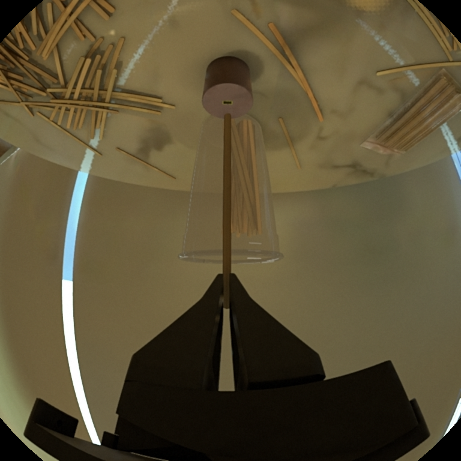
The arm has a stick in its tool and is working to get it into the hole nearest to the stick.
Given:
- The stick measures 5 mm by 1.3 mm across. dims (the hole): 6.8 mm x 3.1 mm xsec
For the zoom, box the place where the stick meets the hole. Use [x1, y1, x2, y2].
[170, 60, 270, 160]
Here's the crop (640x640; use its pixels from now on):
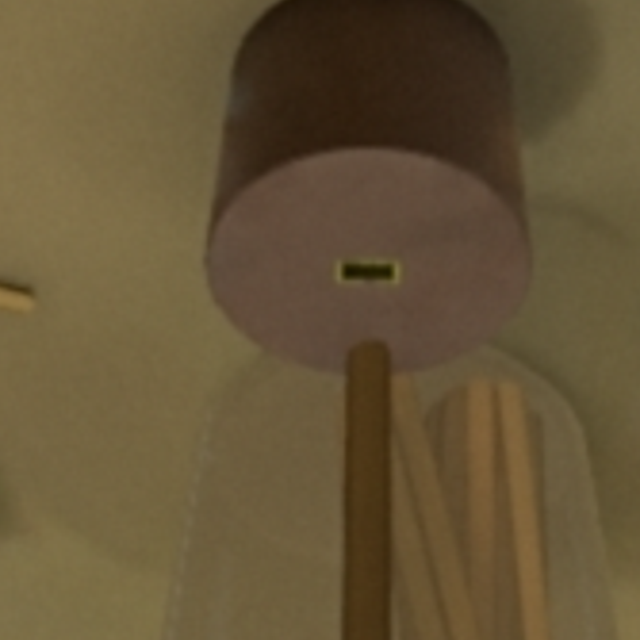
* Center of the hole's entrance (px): (368, 271)
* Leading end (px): (369, 343)
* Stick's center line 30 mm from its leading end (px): (367, 556)
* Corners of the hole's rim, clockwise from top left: (341, 262), (396, 263), (395, 281), (340, 279)
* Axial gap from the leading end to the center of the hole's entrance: 1.73 cm
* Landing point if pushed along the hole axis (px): (370, 250)
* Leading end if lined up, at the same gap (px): (367, 364)
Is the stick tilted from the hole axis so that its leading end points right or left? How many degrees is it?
0°
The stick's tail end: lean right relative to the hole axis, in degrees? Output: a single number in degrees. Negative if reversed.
0
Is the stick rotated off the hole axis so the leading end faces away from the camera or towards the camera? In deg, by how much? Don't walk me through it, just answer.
Towards, 5°
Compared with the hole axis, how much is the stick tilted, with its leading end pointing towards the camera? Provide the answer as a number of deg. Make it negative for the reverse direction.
+5
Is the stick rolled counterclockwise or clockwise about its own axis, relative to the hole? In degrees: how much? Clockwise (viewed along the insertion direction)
Hard to tell from this view: probably between 0° and 32° counterclockwise. I'd look again from closer, or from another side.
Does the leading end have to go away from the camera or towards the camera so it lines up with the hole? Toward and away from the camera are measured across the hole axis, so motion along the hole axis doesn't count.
Away
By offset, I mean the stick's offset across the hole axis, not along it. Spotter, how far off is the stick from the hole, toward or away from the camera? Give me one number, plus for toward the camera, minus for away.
+3.7 mm
